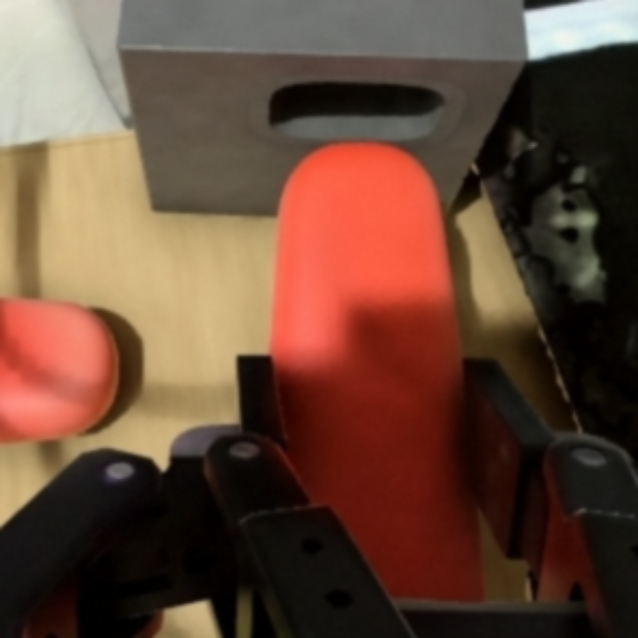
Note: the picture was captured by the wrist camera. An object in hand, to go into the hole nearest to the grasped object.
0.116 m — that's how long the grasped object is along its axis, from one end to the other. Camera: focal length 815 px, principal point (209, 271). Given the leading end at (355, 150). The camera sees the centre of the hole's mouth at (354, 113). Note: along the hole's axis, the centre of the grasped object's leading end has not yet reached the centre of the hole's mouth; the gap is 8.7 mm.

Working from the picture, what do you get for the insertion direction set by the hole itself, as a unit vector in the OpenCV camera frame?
[0.06, -0.92, 0.38]
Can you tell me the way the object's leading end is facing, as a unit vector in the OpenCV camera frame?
[0.01, -0.97, 0.25]
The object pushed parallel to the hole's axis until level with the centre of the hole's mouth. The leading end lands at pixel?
(355, 117)
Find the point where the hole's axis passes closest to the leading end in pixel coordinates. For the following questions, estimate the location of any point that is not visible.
(354, 146)
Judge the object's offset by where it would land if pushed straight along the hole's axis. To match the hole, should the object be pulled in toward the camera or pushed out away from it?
Pulled in
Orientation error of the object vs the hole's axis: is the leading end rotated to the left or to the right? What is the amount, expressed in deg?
left, 1°
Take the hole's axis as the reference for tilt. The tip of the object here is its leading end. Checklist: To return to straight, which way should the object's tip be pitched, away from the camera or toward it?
The tip should be pitched 8° away from the camera.
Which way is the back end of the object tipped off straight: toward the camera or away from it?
The back end is tipped away from the camera.
